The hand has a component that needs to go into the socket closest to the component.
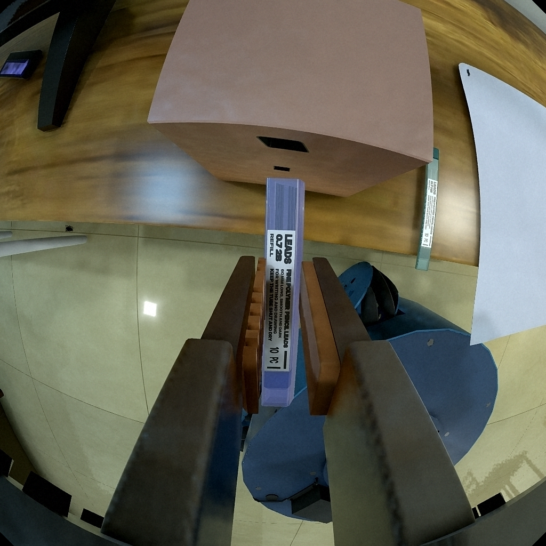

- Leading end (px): (286, 179)
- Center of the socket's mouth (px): (284, 144)
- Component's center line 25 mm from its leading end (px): (283, 271)
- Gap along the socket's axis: 9.5 mm
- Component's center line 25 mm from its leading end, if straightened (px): (273, 270)
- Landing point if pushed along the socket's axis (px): (290, 147)
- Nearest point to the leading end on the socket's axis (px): (279, 177)
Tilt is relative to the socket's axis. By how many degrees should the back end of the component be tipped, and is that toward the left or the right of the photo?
6°, toward the left.
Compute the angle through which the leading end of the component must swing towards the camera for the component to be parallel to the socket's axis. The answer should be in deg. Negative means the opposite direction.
1
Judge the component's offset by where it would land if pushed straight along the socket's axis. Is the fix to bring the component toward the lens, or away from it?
Toward the lens, 2.0 mm.
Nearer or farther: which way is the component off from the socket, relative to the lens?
Farther
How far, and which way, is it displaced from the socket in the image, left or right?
1.9 mm right
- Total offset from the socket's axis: 2.7 mm
